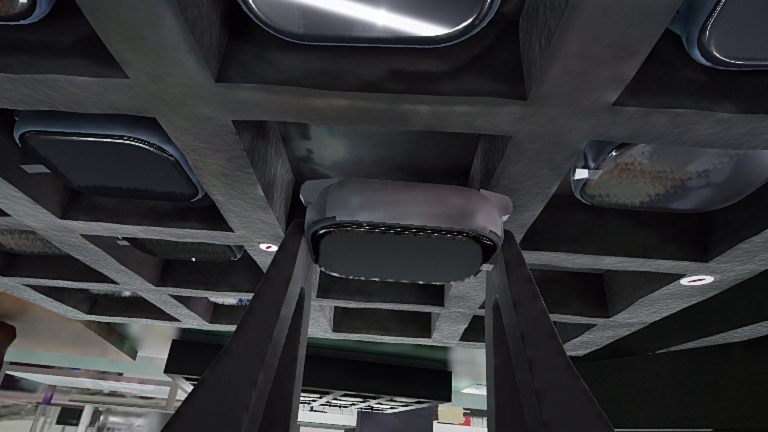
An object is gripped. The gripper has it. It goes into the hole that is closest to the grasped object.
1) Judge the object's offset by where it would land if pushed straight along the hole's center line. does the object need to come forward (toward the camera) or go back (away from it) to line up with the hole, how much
back, 1.3 mm

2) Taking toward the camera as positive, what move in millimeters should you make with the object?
-1.3 mm

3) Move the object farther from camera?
Yes

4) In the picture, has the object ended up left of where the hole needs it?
No

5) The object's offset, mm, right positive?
7.9 mm

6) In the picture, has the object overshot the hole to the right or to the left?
It has overshot to the right.
